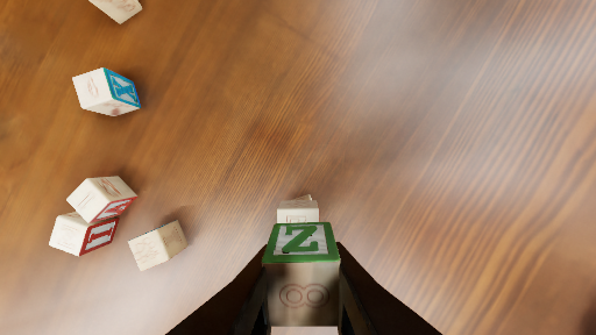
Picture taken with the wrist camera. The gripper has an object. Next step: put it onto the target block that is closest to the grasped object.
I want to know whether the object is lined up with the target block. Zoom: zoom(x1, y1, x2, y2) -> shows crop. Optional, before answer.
zoom(230, 190, 360, 320)
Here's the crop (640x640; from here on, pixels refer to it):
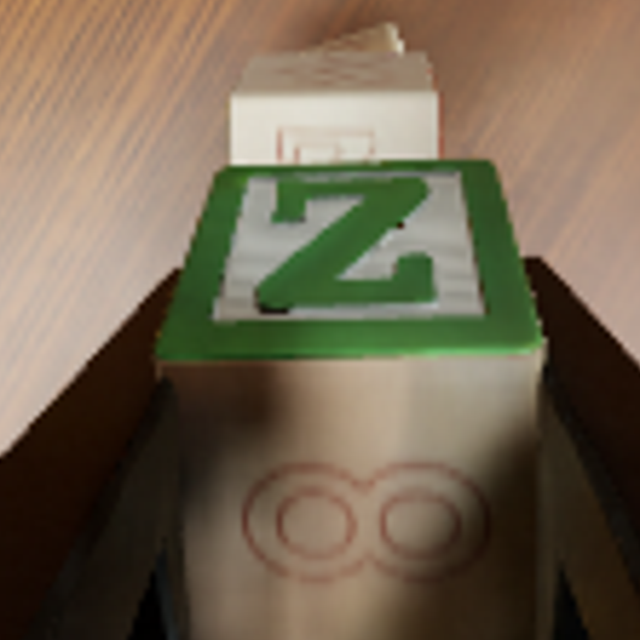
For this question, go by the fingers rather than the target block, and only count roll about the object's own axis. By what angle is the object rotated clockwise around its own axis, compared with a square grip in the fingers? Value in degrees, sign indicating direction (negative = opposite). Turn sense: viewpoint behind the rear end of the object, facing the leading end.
-2
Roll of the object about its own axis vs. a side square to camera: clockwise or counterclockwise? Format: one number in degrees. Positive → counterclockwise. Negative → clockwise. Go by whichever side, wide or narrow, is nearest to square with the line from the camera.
4
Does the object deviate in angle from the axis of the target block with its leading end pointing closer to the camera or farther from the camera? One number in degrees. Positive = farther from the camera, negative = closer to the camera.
-10
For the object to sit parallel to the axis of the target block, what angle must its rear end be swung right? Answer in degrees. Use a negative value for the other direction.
0
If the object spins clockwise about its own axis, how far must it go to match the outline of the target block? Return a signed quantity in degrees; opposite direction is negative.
2
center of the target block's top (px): (335, 194)
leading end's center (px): (361, 282)
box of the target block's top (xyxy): [226, 92, 444, 295]
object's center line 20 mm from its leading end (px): (358, 420)
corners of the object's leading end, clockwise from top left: (216, 163), (494, 154), (500, 397), (238, 401)
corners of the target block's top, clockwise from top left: (226, 95), (440, 92), (444, 294), (231, 295)
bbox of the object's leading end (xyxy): [216, 154, 500, 401]
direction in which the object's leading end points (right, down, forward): [0.04, -0.19, 0.98]
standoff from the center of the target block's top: 29.4 mm
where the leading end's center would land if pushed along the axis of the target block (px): (361, 189)
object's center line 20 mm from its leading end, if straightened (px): (361, 385)
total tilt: 10 degrees
